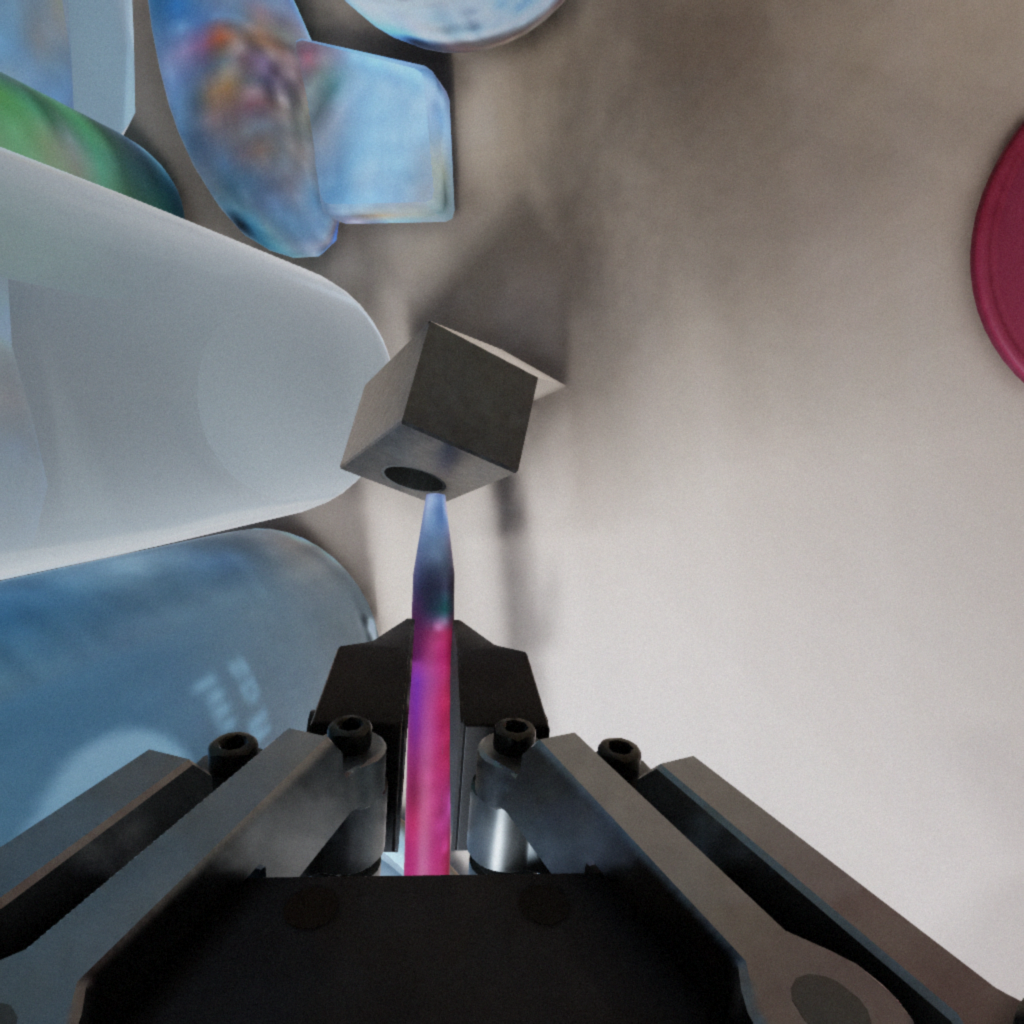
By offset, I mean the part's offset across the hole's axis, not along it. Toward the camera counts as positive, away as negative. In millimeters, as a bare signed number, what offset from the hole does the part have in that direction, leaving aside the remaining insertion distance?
4.7

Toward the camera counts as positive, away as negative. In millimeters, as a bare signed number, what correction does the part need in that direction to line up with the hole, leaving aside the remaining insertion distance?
-4.7

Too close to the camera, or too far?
Too close.

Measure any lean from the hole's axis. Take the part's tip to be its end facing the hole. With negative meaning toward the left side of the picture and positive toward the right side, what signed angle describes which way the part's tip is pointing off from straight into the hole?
-13°

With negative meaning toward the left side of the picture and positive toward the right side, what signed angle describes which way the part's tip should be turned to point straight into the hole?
+13°

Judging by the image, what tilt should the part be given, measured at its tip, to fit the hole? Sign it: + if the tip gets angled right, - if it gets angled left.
13°

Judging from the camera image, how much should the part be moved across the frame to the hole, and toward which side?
5.9 mm toward the left

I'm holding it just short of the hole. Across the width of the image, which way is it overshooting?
To the right.

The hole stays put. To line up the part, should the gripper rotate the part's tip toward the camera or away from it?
Rotate the tip 10° away from the camera.
